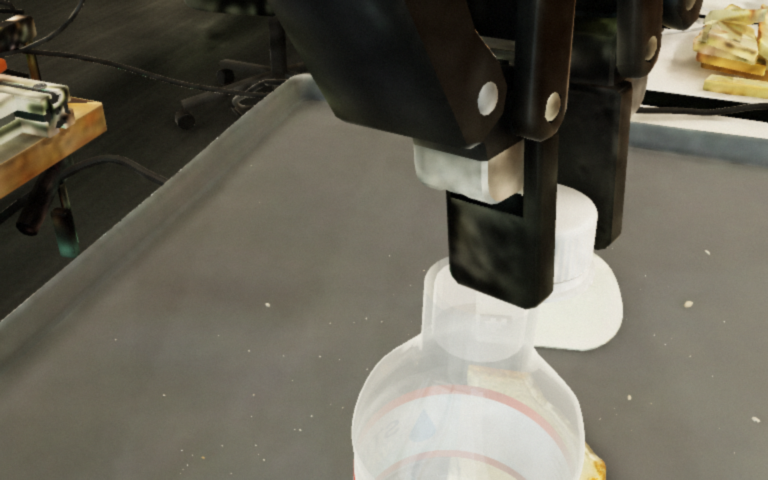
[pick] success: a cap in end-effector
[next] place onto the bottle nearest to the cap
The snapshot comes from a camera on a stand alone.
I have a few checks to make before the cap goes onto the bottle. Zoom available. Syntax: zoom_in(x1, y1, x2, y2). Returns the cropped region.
zoom_in(360, 150, 690, 480)
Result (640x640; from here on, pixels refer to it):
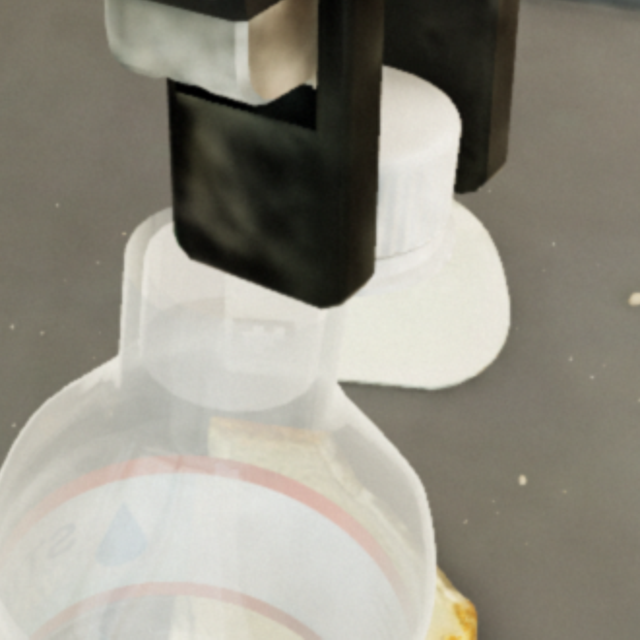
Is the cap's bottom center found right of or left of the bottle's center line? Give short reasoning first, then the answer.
Bottom at [334, 231], bottle at [238, 262]
Gap along the axis ≈ 4.7 mm
Pushed straight on, it lands at [329, 264]
Its miss has a component of 89.9 px right
Scale that way ≈ 8.59 px/mm
Offset = 89.9 / 8.59 = 10.5 mm
=> Right
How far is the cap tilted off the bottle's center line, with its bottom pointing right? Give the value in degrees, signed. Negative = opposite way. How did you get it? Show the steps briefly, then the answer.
Bottom at [334, 231]
10 mm back along its center line: [340, 157]
If it were straight, that would be at [345, 159]
The difference has a component of 5.4 px left
At about 9.04 px/mm, that's 5.4 / 9.04 = 0.6 mm
Its top leans asin(0.6 / 10) = 3° that way, so its bottom points right
=> 3
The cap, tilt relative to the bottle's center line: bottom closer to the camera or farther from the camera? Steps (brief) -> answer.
If it were straight, the cap would be seen about 55° from end-on
It's seen about 57° from end-on
Its top leans 57 - 55 = 2° farther from the camera, so its bottom points closer to the camera
=> Closer
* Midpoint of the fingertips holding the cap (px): [341, 217]
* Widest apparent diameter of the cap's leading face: 240 px
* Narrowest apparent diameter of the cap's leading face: 127 px
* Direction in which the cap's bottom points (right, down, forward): [0.03, 0.86, 0.51]
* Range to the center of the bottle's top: 17.6 cm
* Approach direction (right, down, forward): [-0.02, 0.83, 0.55]
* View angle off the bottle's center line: 54°
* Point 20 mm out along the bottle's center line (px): [254, 117]
